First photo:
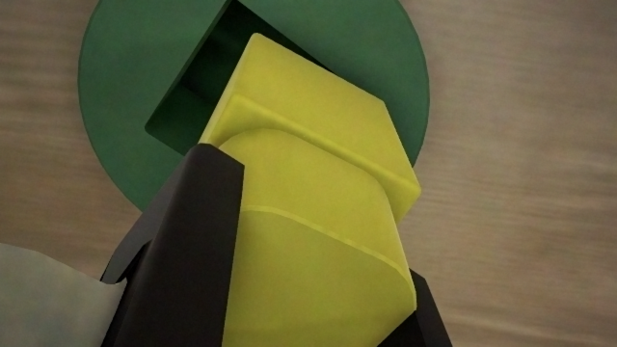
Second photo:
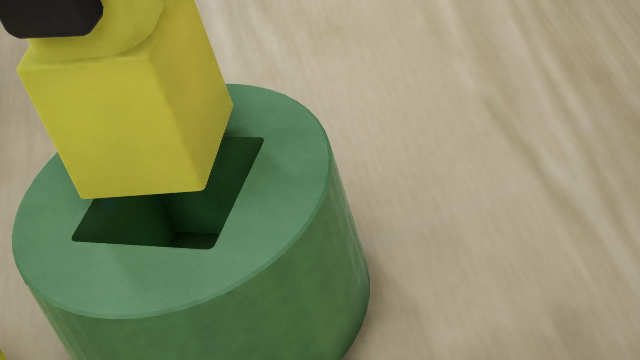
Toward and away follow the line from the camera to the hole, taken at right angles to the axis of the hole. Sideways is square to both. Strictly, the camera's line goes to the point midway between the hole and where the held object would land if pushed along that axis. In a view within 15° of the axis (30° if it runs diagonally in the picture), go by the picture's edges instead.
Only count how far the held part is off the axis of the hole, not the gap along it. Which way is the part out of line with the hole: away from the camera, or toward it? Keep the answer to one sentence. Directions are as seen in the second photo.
It is out of line away from the camera.
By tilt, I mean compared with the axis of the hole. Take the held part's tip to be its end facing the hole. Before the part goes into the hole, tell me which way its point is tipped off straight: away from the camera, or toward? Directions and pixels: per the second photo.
Toward
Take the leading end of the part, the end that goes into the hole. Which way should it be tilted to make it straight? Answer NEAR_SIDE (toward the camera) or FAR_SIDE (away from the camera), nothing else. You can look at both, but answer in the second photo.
FAR_SIDE
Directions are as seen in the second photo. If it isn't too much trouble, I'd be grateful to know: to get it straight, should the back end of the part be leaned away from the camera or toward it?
Toward
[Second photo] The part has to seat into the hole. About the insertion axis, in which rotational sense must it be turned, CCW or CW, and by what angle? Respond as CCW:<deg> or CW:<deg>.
CW:8
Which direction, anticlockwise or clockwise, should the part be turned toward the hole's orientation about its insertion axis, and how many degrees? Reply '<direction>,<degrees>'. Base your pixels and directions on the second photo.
clockwise,8
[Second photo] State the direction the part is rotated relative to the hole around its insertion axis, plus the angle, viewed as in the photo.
counterclockwise, 8°
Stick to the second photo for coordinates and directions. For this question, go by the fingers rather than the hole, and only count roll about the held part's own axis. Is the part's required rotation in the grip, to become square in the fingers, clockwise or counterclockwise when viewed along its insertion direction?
Clockwise
